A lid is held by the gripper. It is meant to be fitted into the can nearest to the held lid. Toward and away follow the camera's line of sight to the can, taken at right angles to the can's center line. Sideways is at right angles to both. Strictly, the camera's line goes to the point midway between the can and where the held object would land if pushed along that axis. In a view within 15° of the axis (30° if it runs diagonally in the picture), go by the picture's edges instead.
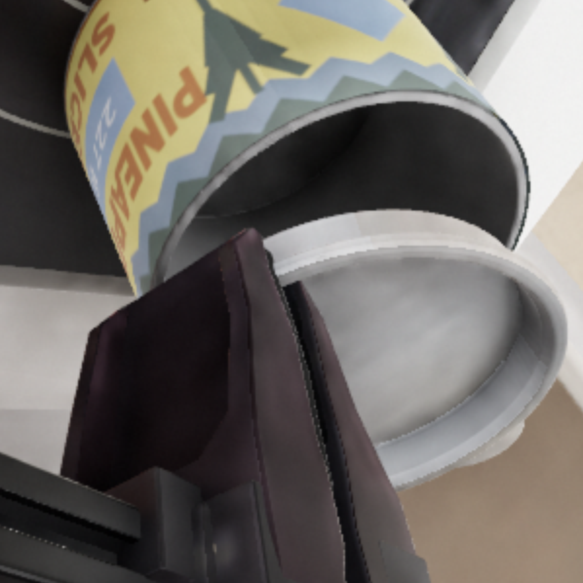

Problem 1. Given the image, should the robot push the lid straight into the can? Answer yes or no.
No. Tilt the lid's tail end 10° right, pivoting on its leading end. Shift the lid 6.7 mm right and 5.3 mm to the near side. Then guide it straight in.
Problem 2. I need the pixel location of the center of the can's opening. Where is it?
(347, 268)
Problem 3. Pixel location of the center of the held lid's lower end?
(342, 347)
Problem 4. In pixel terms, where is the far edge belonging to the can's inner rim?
(397, 361)
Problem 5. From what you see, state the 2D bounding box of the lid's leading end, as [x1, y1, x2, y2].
[152, 209, 525, 452]
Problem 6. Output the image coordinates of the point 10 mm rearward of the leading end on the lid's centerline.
(358, 400)
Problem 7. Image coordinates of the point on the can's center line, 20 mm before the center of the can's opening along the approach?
(403, 361)
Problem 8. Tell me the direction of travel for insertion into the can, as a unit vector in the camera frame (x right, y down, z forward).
[-0.37, -0.72, 0.58]
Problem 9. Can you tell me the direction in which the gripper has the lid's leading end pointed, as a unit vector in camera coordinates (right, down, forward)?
[-0.21, -0.79, 0.58]
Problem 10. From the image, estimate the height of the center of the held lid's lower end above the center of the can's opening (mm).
8.8
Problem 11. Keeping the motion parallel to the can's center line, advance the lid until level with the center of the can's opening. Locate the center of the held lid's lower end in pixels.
(320, 308)
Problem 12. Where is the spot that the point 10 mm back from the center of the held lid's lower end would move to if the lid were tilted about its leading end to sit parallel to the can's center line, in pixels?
(369, 396)
